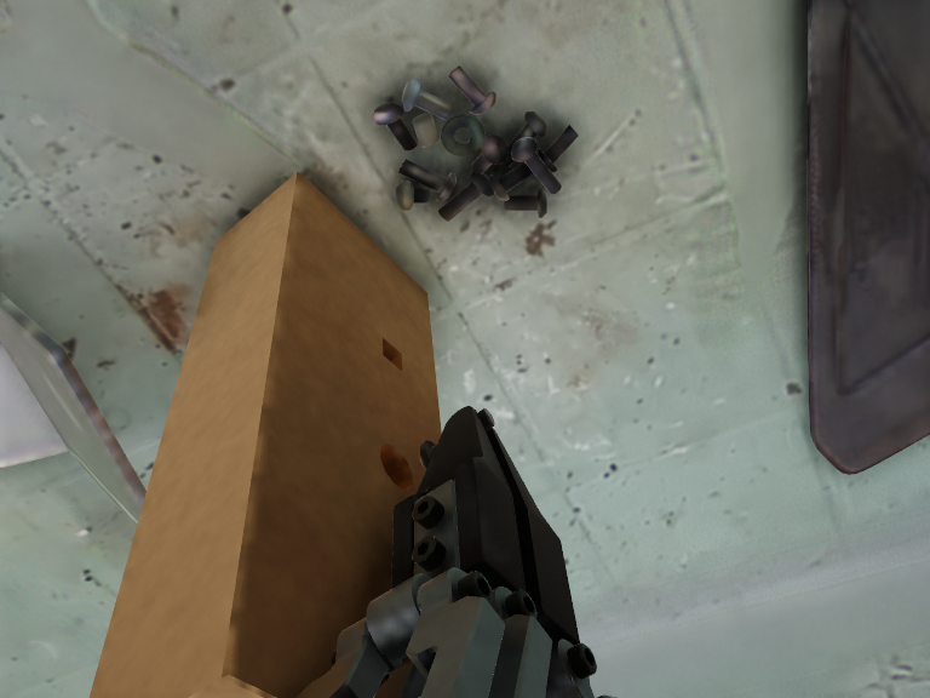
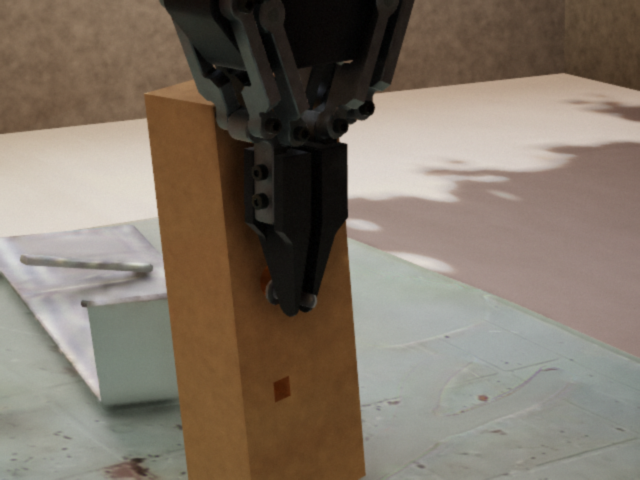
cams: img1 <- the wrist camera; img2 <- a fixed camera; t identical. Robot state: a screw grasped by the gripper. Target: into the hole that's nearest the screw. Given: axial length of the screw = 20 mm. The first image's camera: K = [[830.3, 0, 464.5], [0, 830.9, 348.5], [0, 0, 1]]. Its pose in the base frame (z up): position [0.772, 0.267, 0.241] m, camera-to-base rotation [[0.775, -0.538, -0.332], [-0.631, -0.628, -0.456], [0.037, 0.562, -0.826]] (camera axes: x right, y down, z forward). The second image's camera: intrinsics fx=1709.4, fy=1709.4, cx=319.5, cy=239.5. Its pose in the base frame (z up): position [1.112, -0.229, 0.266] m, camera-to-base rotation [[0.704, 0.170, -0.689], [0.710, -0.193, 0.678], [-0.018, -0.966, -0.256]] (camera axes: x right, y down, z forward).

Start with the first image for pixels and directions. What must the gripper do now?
Move the screw 3.2 mm toward the top of the picture and 4.1 mm to the near side. Then slide it straight in.
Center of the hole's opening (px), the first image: (396, 466)
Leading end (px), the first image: (427, 463)
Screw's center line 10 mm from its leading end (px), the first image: (459, 442)
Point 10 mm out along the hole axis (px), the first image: (429, 445)
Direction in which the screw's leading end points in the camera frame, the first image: [-0.78, 0.53, 0.33]
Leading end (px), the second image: (271, 290)
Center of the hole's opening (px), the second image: (271, 280)
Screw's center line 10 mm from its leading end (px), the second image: (291, 295)
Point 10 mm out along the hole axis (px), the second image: (291, 285)
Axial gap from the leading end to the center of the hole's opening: 5.1 mm
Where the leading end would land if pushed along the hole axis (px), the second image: (261, 287)
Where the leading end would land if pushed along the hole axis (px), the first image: (410, 473)
